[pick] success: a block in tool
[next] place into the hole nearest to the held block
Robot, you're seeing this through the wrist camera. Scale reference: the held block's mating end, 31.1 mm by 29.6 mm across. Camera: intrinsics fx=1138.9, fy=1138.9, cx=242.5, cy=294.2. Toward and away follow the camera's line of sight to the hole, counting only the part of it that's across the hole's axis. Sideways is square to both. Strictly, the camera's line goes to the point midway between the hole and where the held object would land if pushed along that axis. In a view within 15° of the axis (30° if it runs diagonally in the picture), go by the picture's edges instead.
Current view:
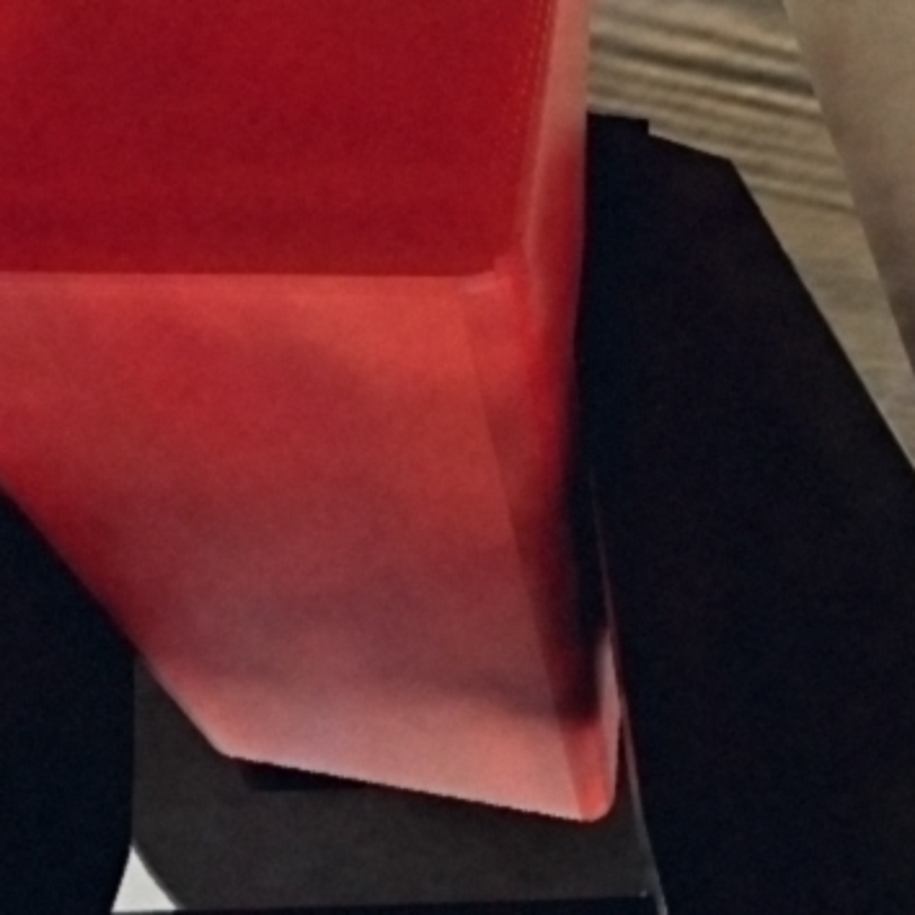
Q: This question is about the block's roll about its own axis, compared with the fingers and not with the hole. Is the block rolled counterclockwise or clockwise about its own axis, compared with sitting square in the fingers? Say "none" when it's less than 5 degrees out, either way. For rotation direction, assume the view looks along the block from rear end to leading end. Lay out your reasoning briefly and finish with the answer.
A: Across its leading end, its midline runs from (253, 586) to (625, 631)
Square in the fingers, that would run from (247, 624) to (622, 589)
So it's rolled about 13° clockwise
Answer: Clockwise

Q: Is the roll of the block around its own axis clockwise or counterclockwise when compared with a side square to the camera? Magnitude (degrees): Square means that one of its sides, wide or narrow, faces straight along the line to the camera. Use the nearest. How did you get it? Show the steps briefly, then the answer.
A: Across its leading end, its midline runs from (253, 586) to (625, 631)
Square to the camera, that would run from (252, 673) to (604, 540)
So it's rolled about 29° clockwise
Answer: 29 degrees clockwise

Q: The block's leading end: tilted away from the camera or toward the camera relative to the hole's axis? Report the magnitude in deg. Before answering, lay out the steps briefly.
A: Leading end at (427, 607)
50 mm back along its center line: (261, 186)
If it were straight, that would be at (258, 263)
The difference has a component of 69.6 px away from the camera
At about 15.45 px/mm, that's 69.6 / 15.45 = 4.5 mm
Its rear end leans asin(4.5 / 50) = 5° that way, so its leading end points toward the camera
Answer: 5 degrees toward

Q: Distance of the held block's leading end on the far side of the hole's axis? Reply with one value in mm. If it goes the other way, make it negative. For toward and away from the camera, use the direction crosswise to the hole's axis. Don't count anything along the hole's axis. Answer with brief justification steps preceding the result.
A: Leading end at (427, 607), hole at (384, 631)
Gap along the axis ≈ 25.2 mm
Pushed straight in, it lands at (468, 690)
Its miss has a component of 92.8 px toward the camera
Scale that way ≈ 9.86 px/mm
Offset = 92.8 / 9.86 = 9.4 mm
Answer: -9.4

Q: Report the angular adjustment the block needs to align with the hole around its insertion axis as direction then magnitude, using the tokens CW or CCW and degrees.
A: CCW 13

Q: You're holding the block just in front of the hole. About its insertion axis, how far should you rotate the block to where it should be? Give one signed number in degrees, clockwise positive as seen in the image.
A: -13°
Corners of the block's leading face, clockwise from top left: (290, 442), (634, 466), (613, 831), (208, 756)
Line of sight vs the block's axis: 26 degrees
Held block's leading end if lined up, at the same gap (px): (329, 541)
